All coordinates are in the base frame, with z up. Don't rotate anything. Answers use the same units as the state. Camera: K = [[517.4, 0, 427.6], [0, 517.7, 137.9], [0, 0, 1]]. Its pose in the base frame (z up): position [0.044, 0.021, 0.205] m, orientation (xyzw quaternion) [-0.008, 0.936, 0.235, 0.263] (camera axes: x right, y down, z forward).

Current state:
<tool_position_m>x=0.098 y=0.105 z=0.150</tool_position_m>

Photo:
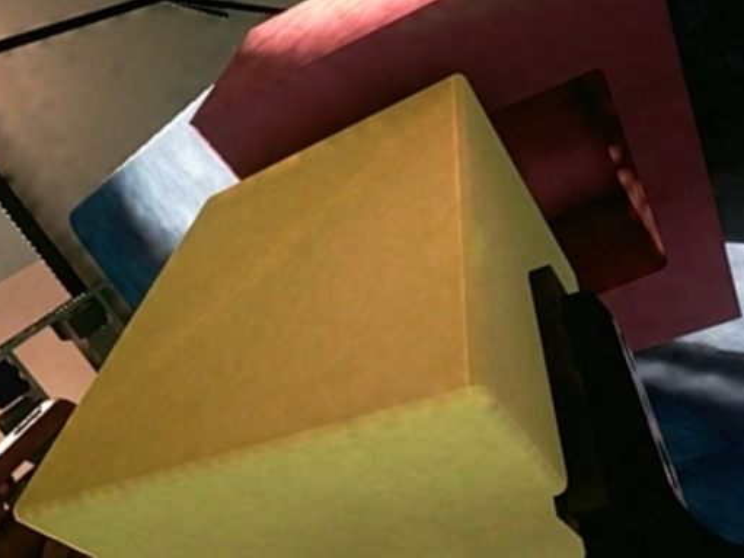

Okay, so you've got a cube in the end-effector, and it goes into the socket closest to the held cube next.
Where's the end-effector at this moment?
x=0.098 y=0.105 z=0.150
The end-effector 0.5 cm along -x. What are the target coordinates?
x=0.093 y=0.105 z=0.150
